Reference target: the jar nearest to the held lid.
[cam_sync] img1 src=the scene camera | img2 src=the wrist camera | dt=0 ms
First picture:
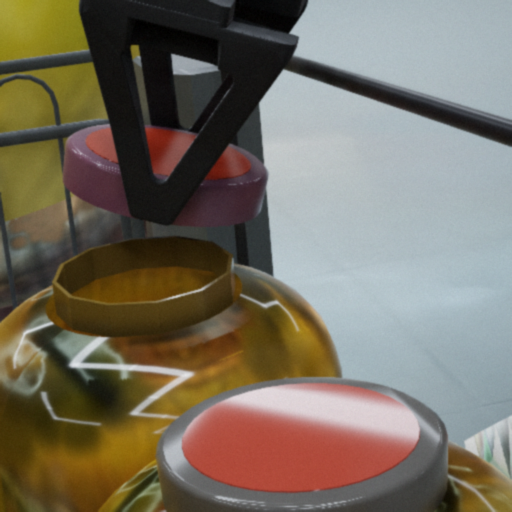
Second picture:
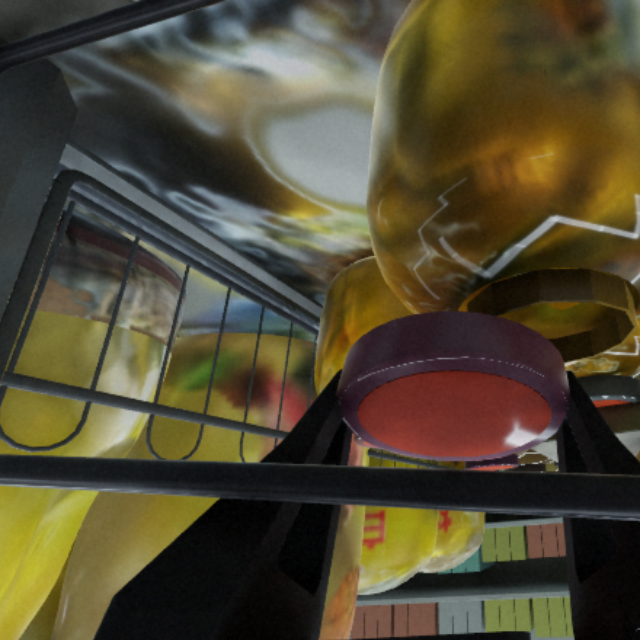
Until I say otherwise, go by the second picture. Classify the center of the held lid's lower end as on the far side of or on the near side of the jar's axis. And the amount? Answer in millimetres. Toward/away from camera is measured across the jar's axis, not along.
Near side, 7.7 mm
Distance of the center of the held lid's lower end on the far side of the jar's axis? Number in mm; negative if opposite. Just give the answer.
-7.7
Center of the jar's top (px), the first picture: (143, 268)
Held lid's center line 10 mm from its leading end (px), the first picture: (166, 165)
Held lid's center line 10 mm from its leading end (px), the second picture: (457, 407)
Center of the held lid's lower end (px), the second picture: (458, 381)
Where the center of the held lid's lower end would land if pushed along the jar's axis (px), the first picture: (166, 232)
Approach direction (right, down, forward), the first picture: [0.07, 0.93, 0.36]
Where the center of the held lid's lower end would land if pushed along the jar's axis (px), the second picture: (456, 337)
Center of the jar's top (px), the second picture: (552, 338)
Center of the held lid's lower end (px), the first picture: (162, 191)
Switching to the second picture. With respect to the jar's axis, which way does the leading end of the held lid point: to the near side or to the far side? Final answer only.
Far side
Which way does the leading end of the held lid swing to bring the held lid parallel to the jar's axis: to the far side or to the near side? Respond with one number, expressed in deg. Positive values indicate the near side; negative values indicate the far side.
14
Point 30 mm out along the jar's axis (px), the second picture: (561, 419)
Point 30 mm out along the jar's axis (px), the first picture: (134, 185)
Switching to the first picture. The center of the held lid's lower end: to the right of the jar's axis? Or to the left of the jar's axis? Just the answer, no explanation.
Right
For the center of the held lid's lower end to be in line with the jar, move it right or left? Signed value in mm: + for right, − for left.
-9.6
